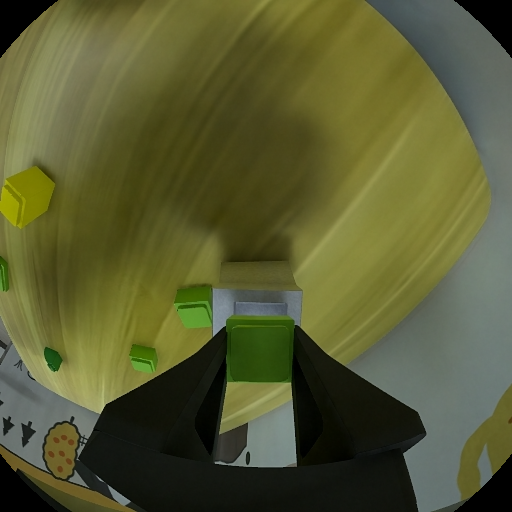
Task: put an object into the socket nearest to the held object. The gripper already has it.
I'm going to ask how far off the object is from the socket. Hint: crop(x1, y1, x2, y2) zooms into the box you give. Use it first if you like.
crop(210, 270, 320, 380)
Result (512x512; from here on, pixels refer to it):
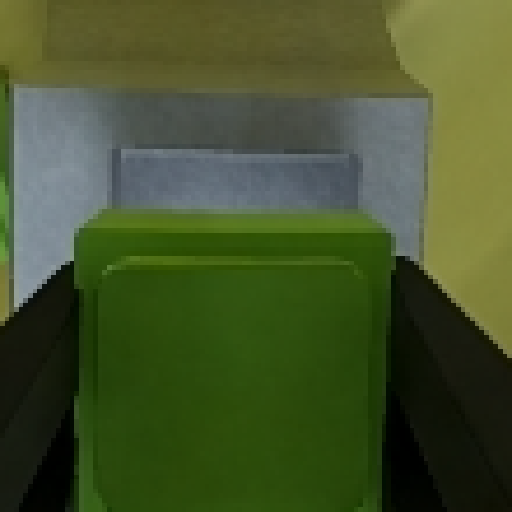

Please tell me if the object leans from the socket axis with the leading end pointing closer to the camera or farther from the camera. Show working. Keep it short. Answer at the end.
If it were straight, the object would be seen about 23° from end-on
It's seen about 13° from end-on
Its back end leans 23 - 13 = 10° closer to the camera, so its leading end points farther from the camera
Final answer: farther

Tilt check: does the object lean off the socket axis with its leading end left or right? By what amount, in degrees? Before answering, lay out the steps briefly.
Leading end at [232, 343]
20 mm back along its center line: [232, 388]
If it were straight, that would be at [232, 419]
The difference has a component of 0.0 px left
At about 10.13 px/mm, that's 0.0 / 10.13 = 0.0 mm
Its back end leans asin(0.0 / 20) = 0° that way
Final answer: 0°

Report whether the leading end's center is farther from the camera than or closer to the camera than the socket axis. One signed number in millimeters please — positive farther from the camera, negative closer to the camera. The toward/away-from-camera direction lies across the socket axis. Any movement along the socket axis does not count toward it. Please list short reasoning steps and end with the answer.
Leading end at [232, 343], socket at [232, 271]
Gap along the axis ≈ 21.1 mm
Pushed straight in, it lands at [232, 284]
Its miss has a component of 13.3 px farther from the camera
Scale that way ≈ 6.79 px/mm
Offset = 13.3 / 6.79 = 2.0 mm
Final answer: +2.0

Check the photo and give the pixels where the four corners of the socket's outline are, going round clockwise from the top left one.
[109, 147], [362, 154], [348, 383], [108, 376]

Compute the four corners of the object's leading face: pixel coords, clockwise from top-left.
[98, 209], [369, 211], [363, 466], [98, 464]

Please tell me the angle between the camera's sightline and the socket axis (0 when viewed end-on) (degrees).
19°

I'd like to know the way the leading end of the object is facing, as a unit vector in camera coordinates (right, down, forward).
[0.02, 0.16, 0.99]
